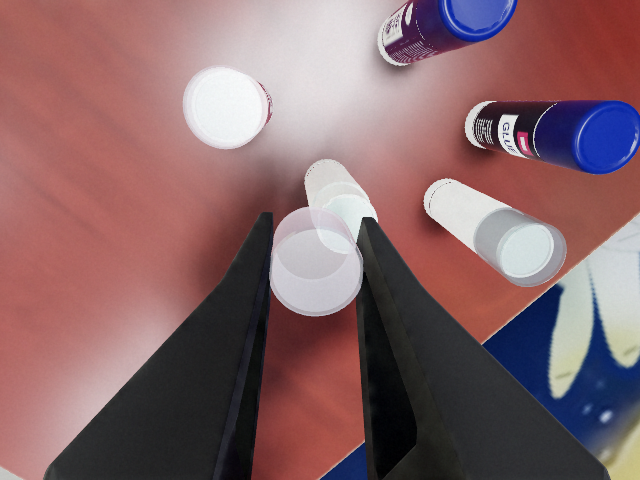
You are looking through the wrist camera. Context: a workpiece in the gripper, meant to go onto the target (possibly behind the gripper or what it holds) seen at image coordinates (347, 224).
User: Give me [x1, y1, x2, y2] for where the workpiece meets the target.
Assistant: [230, 120, 440, 330]
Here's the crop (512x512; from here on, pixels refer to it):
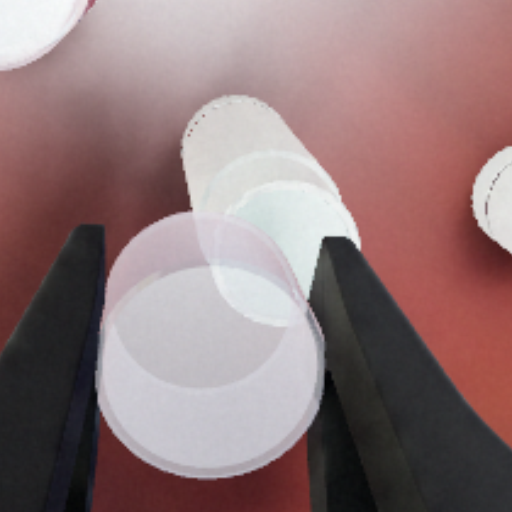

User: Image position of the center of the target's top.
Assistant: (286, 255)

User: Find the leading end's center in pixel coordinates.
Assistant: (201, 305)

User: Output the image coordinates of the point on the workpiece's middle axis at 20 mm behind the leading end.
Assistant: (209, 358)

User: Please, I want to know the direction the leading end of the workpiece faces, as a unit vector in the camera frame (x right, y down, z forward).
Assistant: [-0.06, -0.28, 0.96]

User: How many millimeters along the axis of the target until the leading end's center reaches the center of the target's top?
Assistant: 20 mm

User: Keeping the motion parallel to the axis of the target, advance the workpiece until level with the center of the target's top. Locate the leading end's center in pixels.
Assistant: (194, 262)

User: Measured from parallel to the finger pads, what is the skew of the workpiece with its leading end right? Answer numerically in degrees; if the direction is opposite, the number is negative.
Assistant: 0

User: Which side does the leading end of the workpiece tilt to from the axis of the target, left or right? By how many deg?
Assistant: 0 degrees

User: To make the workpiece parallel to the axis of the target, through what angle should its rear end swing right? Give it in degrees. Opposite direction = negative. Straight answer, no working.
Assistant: 0

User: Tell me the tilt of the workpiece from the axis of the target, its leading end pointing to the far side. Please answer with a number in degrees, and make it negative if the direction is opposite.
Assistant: 2

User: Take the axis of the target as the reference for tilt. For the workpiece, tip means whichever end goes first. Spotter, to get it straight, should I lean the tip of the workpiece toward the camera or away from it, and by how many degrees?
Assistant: Toward the camera, 2°

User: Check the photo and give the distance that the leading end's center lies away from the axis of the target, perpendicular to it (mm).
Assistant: 14 mm
